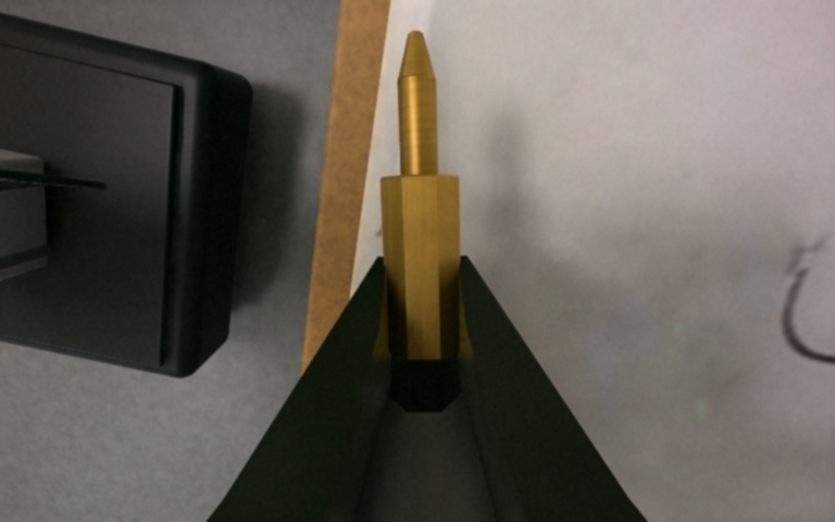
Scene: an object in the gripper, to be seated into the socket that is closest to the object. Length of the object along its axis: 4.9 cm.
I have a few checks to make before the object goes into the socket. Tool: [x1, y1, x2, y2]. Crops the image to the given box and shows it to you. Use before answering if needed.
[120, 72, 570, 522]
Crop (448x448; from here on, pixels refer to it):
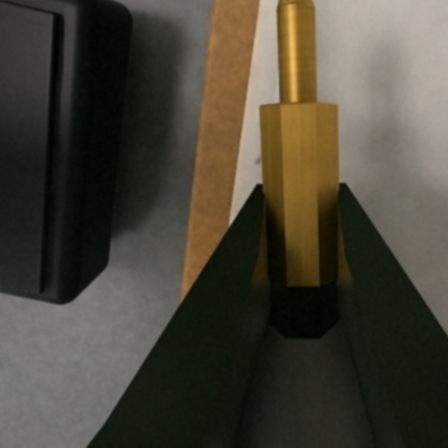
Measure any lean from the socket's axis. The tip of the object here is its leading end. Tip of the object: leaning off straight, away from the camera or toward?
Toward
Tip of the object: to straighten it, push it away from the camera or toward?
Away
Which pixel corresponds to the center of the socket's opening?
[303, 303]
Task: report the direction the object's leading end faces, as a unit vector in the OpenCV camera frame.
[0.03, 0.99, 0.14]
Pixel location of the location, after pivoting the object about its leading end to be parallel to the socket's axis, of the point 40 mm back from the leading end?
[296, 26]
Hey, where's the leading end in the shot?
[303, 274]
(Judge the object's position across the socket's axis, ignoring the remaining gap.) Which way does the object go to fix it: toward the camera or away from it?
Toward the camera, 2.9 mm.
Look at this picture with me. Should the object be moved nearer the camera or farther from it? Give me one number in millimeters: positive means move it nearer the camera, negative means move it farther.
+2.9 mm
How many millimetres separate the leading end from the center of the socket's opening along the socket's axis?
4.0 mm
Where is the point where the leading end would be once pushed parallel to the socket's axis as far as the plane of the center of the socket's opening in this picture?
[304, 289]
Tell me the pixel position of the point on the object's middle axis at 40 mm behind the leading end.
[296, 25]
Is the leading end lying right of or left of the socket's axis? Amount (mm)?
Right, 0.3 mm
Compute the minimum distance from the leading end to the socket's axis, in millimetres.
2.9 mm
